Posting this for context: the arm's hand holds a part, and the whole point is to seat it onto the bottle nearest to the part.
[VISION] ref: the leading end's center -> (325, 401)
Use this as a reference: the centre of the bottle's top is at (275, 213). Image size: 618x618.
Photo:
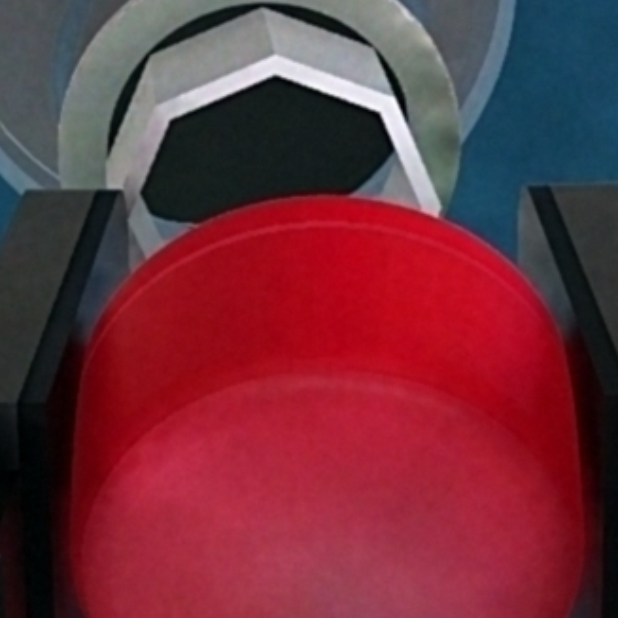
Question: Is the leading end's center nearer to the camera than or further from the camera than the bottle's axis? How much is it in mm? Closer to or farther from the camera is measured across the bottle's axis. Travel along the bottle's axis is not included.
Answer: Further, 0.2 mm

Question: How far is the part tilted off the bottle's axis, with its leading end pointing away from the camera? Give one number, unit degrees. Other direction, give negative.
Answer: -9.5
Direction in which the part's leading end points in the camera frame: [-0.01, -0.42, 0.91]
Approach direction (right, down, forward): [-0.11, -0.24, 0.96]
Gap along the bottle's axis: 30.5 mm
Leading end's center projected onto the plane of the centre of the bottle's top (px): (282, 215)
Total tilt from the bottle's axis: 12.1°
